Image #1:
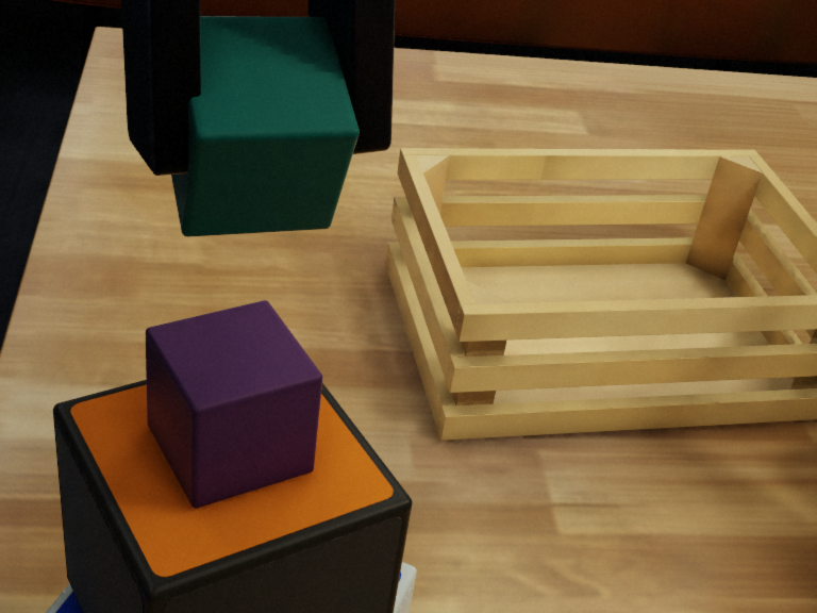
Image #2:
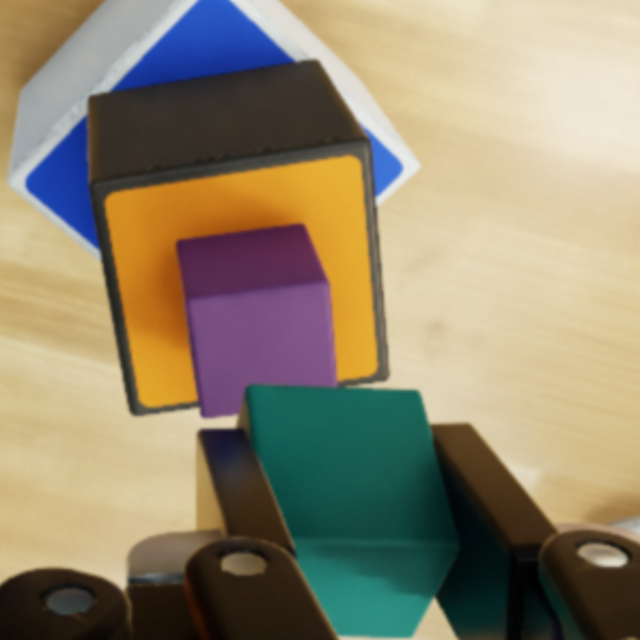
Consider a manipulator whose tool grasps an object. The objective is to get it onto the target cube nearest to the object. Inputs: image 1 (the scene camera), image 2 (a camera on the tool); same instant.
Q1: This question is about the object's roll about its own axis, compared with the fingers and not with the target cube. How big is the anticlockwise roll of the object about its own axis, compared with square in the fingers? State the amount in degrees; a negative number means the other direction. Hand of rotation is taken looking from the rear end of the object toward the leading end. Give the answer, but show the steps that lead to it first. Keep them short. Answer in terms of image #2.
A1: Across its leading end, its midline runs from (232, 433) to (399, 438)
Square in the fingers, that would run from (231, 437) to (401, 434)
So it's rolled about 5° clockwise
Answer: -5

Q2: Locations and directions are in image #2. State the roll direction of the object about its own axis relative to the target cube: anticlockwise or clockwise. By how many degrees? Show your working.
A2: Across its leading end, its midline runs from (232, 433) to (399, 438)
Matched to the target cube, that would run from (231, 443) to (402, 428)
So it's rolled about 12° clockwise
Answer: Clockwise, 12°

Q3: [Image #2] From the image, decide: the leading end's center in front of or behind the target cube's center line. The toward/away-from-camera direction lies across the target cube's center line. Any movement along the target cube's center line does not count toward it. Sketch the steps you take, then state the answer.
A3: Image #2: leading end at (316, 436), target cube at (264, 353)
Image #1: leading end at (245, 175), target cube at (233, 350)
Let g be the gap along the axis, d the offset away from image #2's camera, and s the offset to the right in image #2
s ≈ 4.2 mm
In image #2 it looks 13.6 mm out along the axis: 0.53 g + 0.85 d - 0.02 s = 13.6
In image #1 it looks 29.9 mm out along the axis: 0.77 g - 0.53 d + 0.35 s = 29.9
Solving: g = 33.6 mm, d = -4.8 mm
Answer: In front

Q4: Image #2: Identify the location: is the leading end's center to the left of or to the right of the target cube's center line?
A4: Right

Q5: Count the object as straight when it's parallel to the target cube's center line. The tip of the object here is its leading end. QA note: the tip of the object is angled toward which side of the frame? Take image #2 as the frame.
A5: Right

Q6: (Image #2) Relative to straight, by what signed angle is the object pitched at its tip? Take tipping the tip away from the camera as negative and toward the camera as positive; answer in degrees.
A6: +19°

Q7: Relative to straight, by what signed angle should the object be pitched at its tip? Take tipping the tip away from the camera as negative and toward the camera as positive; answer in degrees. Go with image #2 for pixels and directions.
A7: -19°
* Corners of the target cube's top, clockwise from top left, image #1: (142, 325), (267, 296), (325, 375), (193, 411)
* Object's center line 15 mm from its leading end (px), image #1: (256, 116)
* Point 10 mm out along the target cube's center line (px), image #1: (235, 307)
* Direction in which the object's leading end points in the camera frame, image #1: [-0.24, 0.54, 0.81]
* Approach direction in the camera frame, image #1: [-0.12, 0.79, 0.60]
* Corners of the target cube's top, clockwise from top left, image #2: (184, 300), (331, 280), (340, 404), (200, 422)
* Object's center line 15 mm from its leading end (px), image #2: (332, 526)
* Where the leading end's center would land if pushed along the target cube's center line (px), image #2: (280, 324)
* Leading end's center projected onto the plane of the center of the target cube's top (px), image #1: (238, 329)

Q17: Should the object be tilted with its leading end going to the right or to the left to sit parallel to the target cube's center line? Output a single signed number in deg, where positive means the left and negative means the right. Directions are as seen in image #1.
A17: -6

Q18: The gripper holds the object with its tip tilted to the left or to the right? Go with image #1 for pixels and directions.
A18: The tip is tilted to the left.
